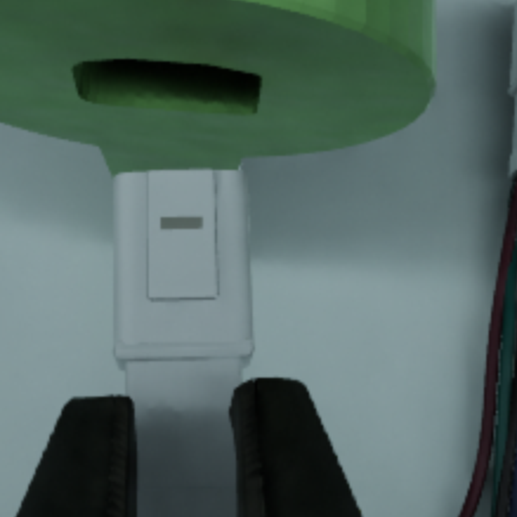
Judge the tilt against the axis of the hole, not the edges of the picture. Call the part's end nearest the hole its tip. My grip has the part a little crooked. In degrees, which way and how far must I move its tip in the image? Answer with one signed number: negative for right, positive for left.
-3°
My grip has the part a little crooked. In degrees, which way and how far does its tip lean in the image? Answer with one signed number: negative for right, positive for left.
3°
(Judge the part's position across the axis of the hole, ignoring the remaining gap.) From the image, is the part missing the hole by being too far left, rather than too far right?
No
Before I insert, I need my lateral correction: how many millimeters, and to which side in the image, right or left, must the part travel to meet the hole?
2 mm, left
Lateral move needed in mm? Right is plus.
-2 mm
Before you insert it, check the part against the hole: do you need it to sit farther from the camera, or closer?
Farther
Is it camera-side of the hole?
Yes.
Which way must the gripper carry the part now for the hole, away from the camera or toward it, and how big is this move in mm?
Away from the camera, 3 mm.
